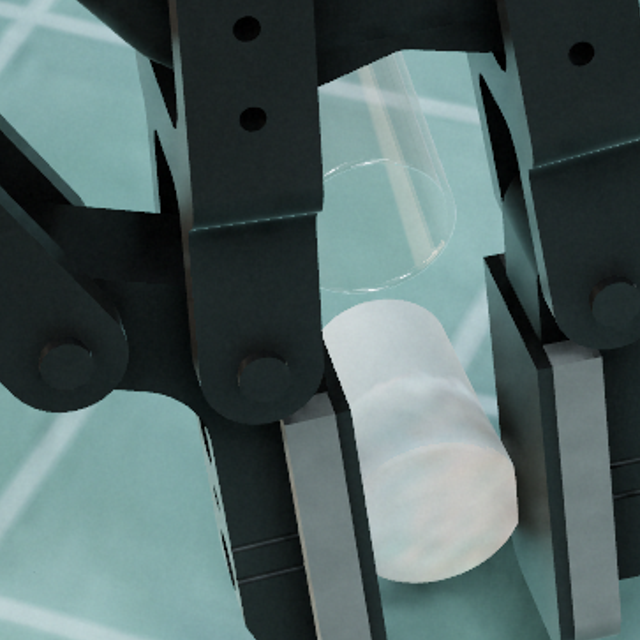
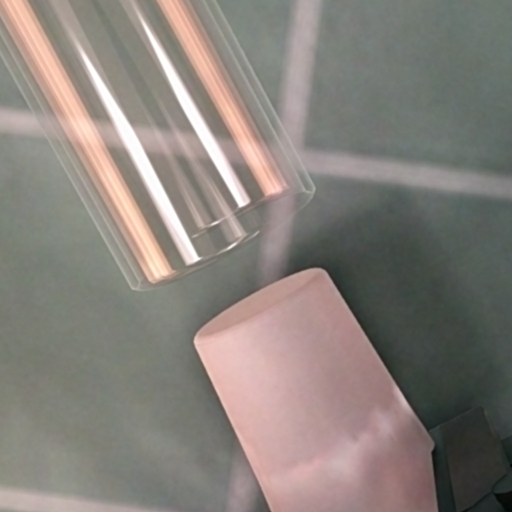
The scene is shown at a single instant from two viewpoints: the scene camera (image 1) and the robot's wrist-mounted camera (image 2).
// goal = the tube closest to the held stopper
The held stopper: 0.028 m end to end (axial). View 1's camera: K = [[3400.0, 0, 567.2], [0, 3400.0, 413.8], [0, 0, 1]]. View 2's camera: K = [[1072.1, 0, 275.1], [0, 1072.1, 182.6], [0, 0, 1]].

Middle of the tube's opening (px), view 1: x=370, y=228
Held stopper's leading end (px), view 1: x=376, y=352
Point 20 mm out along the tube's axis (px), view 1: x=409, y=348
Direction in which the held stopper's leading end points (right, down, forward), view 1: [-0.26, -0.63, 0.73]
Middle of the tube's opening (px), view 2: x=224, y=238
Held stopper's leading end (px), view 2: x=257, y=301
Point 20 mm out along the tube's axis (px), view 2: x=321, y=416
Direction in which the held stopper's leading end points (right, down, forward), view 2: [-0.47, -0.88, -0.05]
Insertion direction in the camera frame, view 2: [-0.47, -0.87, -0.12]
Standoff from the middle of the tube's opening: 9.1 mm
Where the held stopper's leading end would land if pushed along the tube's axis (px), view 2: x=216, y=226
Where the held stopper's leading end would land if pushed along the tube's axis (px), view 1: x=359, y=298
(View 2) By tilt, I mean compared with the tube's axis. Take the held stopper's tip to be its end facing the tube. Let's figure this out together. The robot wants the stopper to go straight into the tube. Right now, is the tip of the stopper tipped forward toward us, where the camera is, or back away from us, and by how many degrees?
Back away from us, 4.0 degrees.
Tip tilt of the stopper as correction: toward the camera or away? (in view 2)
As correction, the tip should be tilted 4.0° toward the camera.
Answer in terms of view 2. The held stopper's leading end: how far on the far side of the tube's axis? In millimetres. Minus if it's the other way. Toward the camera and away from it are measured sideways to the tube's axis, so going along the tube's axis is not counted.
+10.4
